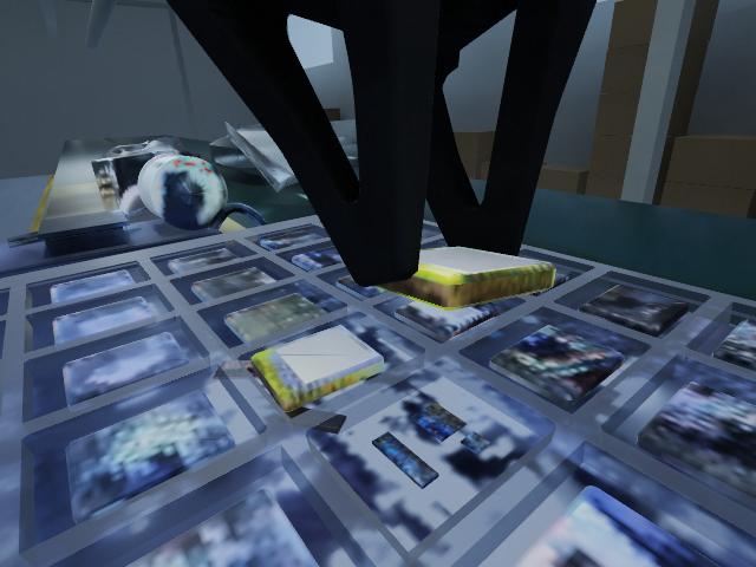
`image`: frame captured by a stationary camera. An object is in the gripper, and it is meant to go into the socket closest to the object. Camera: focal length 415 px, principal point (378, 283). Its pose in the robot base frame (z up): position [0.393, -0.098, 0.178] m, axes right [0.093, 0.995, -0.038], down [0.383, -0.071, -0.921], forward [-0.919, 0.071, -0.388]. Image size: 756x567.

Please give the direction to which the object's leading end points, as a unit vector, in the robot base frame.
[0.16, -0.10, -0.98]
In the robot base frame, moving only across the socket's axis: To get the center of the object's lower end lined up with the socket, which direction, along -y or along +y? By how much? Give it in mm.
-y, 5 mm
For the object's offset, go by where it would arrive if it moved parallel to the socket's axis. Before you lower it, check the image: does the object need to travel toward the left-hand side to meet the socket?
Yes
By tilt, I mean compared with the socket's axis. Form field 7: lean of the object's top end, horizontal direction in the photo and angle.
Right, 3°
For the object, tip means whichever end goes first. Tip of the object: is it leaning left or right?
Left.
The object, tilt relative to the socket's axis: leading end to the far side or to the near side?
Near side
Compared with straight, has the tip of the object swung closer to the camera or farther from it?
closer
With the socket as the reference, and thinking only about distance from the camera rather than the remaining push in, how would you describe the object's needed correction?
Closer to the camera
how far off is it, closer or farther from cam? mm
farther, 3 mm
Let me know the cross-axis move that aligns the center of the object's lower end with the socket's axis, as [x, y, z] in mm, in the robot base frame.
[1.7, -4.7, 0.0]
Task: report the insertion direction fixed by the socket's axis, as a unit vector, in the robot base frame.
[0.00, 0.00, -1.00]
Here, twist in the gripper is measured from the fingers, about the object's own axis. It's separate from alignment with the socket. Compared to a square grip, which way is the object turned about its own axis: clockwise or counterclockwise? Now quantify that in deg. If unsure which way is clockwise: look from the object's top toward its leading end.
Clockwise, 1°
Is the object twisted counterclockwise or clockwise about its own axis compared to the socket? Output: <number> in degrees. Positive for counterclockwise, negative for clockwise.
0
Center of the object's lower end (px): (453, 284)
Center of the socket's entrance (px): (430, 429)
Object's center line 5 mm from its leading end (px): (455, 260)
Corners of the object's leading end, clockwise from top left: (350, 280), (457, 267), (556, 289), (447, 313)
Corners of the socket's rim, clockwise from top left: (302, 432), (443, 358), (559, 425), (408, 552)
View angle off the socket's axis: 48°
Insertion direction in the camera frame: [0.04, 0.92, 0.39]
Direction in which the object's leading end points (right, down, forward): [-0.05, 0.97, 0.23]
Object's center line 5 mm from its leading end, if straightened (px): (454, 261)
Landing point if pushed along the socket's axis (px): (448, 422)
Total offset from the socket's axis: 5 mm
